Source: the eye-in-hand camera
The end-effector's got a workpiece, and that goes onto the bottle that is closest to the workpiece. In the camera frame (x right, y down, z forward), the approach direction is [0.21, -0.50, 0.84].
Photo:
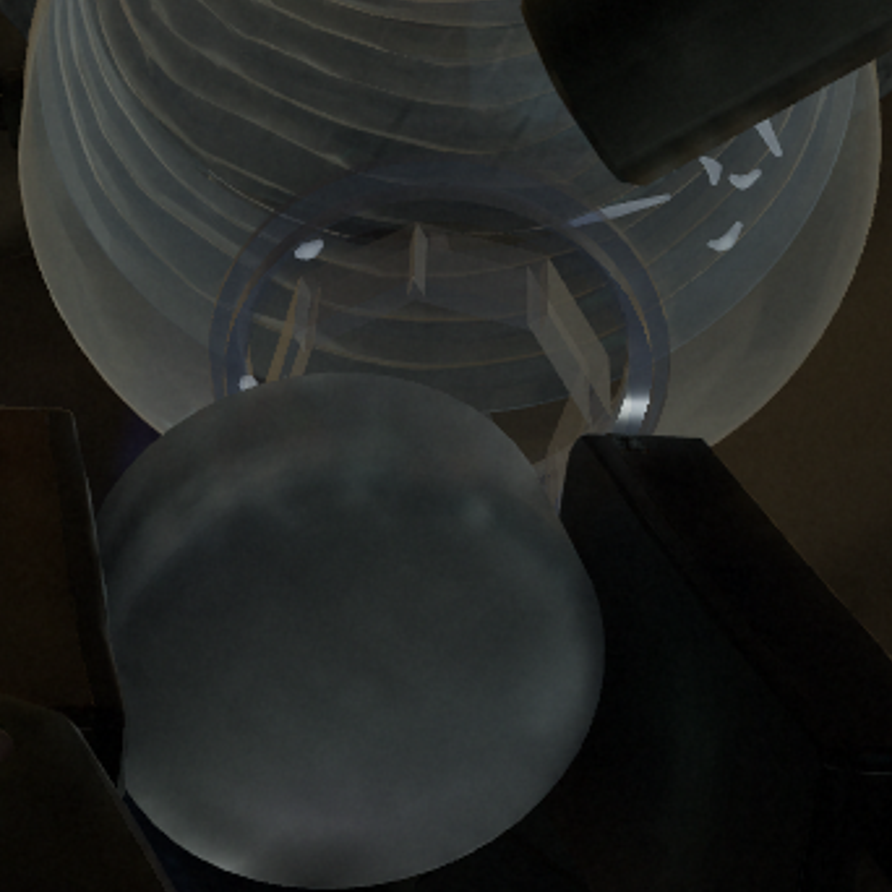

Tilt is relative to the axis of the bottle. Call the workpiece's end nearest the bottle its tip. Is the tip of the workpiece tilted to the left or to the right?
The tip is tilted to the left.

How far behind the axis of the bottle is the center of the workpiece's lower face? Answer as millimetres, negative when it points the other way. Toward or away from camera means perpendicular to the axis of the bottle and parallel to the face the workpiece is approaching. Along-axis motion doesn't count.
-6.1

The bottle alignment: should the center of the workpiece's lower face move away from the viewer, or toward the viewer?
Away

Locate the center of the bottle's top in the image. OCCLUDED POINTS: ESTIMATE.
(430, 430)

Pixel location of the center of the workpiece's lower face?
(316, 584)

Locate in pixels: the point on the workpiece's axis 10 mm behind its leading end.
(346, 693)

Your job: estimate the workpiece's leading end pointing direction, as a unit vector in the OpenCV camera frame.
[0.00, -0.51, 0.86]

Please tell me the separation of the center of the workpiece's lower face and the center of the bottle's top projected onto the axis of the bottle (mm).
27.7 mm

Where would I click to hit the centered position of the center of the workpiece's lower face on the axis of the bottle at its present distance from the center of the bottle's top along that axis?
(419, 685)

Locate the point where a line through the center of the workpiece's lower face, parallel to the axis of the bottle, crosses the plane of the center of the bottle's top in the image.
(339, 339)

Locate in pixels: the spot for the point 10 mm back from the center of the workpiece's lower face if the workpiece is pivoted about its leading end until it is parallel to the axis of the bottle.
(305, 691)

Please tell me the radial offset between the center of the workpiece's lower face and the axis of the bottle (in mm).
8.5 mm
